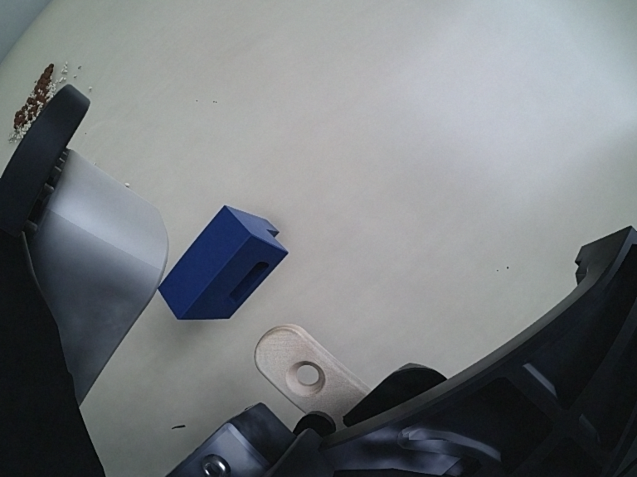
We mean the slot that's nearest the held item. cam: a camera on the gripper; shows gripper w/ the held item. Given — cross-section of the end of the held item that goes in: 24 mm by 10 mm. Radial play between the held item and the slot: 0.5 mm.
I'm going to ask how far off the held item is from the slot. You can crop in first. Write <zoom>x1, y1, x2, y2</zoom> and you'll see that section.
<zoom>180, 210, 440, 470</zoom>
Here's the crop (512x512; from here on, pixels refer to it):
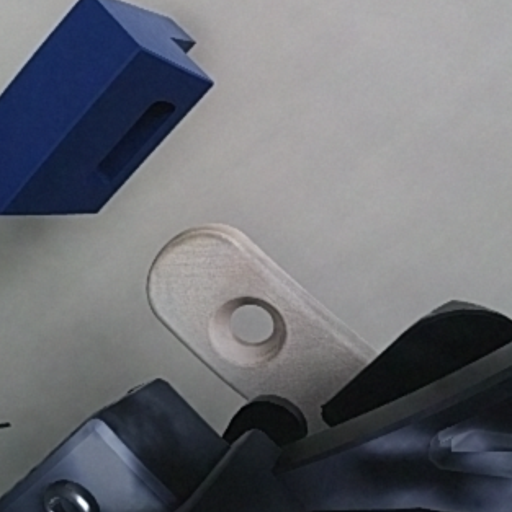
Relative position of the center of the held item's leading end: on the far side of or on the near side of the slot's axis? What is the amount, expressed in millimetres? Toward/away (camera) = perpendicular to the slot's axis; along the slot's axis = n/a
far side, 1 mm
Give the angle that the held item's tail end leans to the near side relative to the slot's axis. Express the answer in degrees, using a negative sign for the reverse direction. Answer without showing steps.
-9
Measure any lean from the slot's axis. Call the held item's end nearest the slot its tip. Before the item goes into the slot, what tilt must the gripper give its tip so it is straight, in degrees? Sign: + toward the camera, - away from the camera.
-9°
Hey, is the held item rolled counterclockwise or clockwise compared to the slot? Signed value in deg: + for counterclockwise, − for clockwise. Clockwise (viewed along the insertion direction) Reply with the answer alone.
-1
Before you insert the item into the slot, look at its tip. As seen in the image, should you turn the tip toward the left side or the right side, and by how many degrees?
The right side, 3 degrees
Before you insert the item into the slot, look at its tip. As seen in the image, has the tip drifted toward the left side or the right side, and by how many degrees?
The left side, 3 degrees
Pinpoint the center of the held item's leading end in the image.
[166, 243]
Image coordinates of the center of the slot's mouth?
[129, 145]
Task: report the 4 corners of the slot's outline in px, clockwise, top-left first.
[156, 98], [179, 106], [106, 187], [79, 185]
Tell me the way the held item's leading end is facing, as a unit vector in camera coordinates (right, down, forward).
[-0.72, -0.67, 0.17]
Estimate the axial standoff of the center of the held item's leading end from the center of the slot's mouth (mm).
21 mm
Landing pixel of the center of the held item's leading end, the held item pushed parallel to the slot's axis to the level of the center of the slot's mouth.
[103, 169]
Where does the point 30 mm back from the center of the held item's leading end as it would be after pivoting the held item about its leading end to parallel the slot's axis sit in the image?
[271, 354]
